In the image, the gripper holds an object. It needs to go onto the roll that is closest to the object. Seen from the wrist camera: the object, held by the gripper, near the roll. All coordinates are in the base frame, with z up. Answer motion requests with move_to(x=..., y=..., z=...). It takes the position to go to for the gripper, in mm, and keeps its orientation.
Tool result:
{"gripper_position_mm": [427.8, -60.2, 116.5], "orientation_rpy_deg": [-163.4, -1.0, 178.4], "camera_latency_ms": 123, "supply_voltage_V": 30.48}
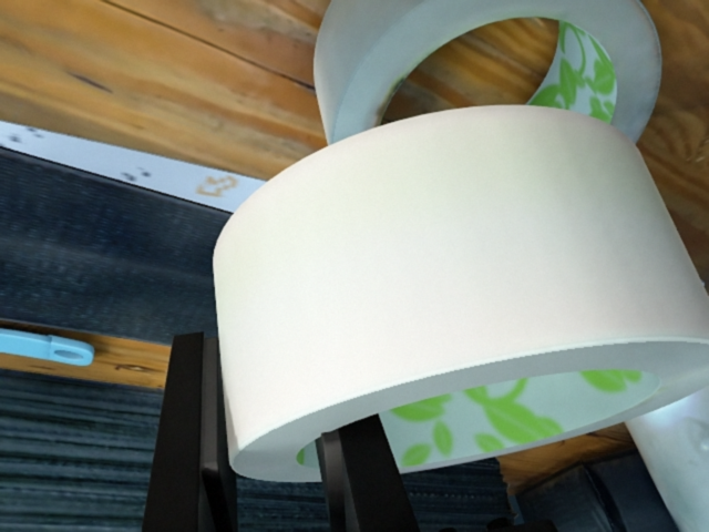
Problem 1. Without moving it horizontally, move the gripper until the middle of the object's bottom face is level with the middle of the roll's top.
move_to(x=427.8, y=-60.2, z=67.9)
